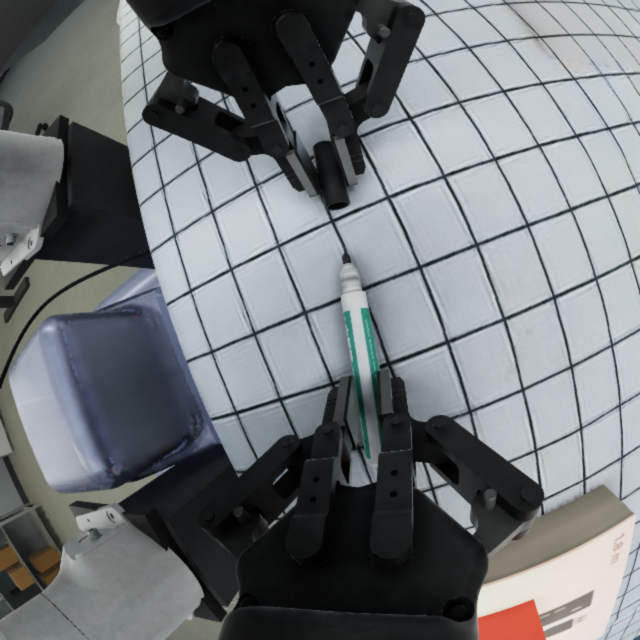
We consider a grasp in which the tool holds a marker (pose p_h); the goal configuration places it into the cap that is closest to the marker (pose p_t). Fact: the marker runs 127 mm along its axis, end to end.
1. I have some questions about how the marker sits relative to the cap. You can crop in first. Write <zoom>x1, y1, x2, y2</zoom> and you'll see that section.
<zoom>270, 190, 390, 310</zoom>
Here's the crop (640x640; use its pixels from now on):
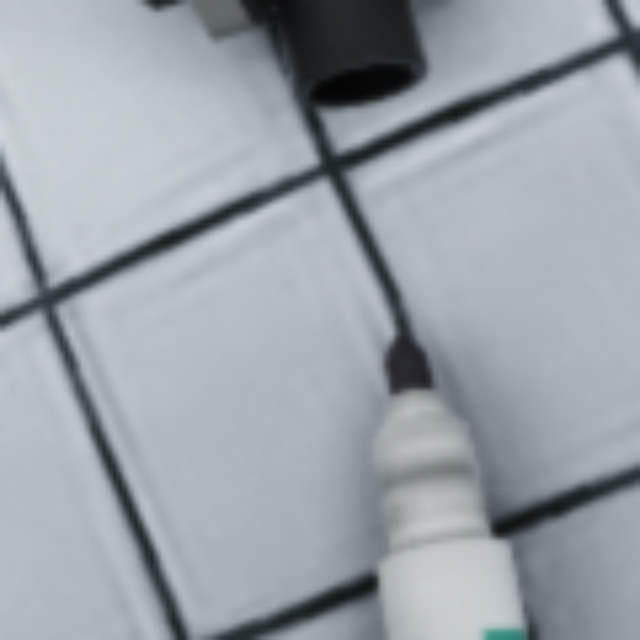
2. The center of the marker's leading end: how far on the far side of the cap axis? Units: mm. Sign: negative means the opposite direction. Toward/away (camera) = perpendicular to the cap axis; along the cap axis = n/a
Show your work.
Leading end at (400, 332), cap at (362, 85)
Gap along the axis ≈ 28.0 mm
Pushed straight in, it lands at (347, 102)
Its miss has a component of 13.6 px away from the camera
Scale that way ≈ 2.77 px/mm
Offset = 13.6 / 2.77 = 4.9 mm
Final answer: 4.9
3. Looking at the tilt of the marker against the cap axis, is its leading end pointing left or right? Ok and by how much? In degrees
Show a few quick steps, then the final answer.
Leading end at (400, 332)
30 mm back along its center line: (449, 590)
If it were straight, that would be at (456, 593)
The difference has a component of 6.4 px left
At about 9.09 px/mm, that's 6.4 / 9.09 = 0.7 mm
Its back end leans asin(0.7 / 30) = 1° that way, so its leading end points right
Final answer: Right, 1 degree
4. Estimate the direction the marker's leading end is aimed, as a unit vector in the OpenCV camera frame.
[-0.16, -0.98, 0.13]
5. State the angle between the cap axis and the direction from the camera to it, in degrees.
71 degrees
